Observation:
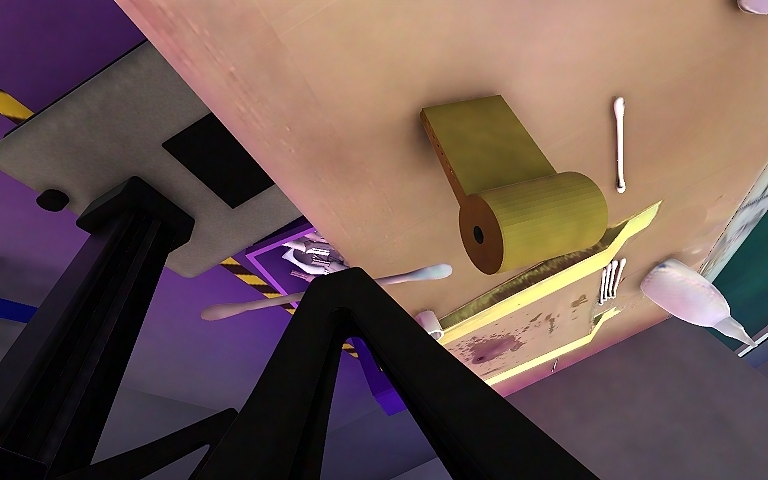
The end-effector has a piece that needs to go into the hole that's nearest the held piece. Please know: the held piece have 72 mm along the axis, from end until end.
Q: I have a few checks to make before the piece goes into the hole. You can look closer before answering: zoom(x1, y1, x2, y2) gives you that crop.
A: zoom(320, 150, 590, 420)
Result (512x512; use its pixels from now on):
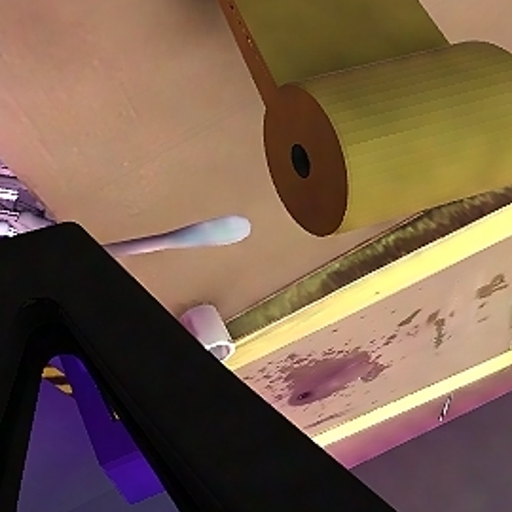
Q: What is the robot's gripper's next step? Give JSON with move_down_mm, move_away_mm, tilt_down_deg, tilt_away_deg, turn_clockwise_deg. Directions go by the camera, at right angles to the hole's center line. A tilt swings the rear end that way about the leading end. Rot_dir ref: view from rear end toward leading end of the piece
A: {"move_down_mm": -7.8, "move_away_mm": 8.9, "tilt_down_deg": 5, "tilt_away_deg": -9, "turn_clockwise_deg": 0}
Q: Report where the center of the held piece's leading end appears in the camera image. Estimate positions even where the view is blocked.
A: x=251, y=225
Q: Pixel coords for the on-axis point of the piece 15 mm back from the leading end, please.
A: x=152, y=242
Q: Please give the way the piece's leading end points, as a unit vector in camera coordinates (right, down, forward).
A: [0.98, -0.18, -0.01]
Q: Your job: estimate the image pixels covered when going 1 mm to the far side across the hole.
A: 2.8
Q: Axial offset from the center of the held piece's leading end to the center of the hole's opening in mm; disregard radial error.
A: 15.1 mm
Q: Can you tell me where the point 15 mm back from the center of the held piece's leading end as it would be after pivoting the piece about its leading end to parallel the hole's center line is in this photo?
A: x=156, y=251
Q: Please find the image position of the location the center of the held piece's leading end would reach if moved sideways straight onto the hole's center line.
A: x=218, y=182
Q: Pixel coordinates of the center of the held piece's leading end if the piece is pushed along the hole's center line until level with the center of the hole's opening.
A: x=341, y=200
